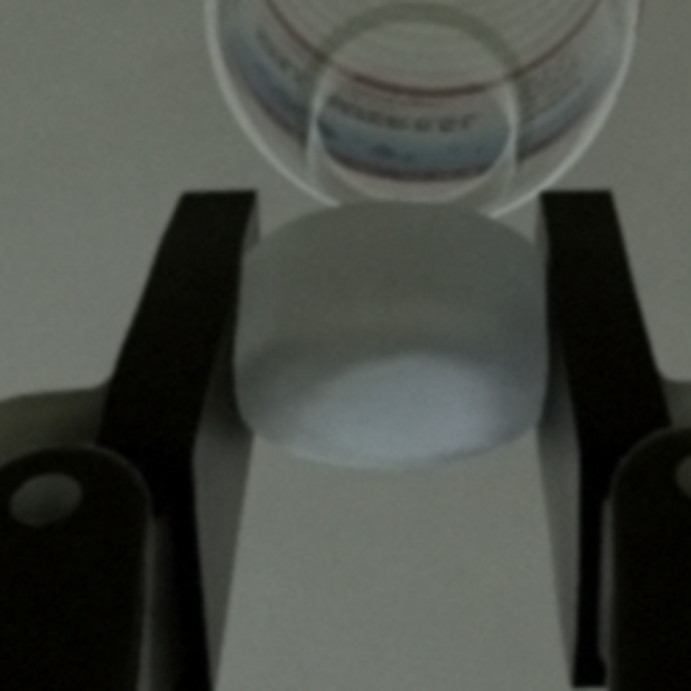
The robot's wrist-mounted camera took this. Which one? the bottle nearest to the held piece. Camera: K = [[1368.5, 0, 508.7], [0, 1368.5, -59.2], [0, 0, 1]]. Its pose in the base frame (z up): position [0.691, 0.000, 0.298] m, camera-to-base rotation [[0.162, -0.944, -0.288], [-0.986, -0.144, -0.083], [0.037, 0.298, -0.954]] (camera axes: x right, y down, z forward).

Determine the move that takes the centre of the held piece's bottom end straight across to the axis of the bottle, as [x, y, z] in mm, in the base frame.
[0.2, -0.6, 0.0]

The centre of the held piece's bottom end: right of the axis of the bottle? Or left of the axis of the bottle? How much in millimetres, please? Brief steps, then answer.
Leading end at (396, 284), bottle at (411, 157)
Gap along the axis ≈ 25.0 mm
Pushed straight on, it lands at (406, 159)
Its miss has a component of 5.5 px left
Scale that way ≈ 9.34 px/mm
Offset = 5.5 / 9.34 = 0.6 mm
So: Left, 0.6 mm

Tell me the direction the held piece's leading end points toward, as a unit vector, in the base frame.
[0.48, 0.08, -0.87]

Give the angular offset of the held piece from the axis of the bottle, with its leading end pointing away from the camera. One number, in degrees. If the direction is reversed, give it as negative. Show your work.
If it were straight, the held piece would be seen about 31° from end-on
It's seen about 60° from end-on
Its rear end leans 60 - 31 = 29° away from the camera, so its leading end points towards the camera
So: -29

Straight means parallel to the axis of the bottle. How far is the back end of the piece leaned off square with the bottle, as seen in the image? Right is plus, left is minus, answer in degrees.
2°

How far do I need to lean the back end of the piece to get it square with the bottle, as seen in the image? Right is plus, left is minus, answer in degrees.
-2°
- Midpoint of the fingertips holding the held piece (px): (395, 277)
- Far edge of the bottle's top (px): (404, 251)
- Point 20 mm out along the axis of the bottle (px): (405, 254)
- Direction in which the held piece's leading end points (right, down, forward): [-0.03, -0.72, 0.69]
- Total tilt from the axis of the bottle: 29°
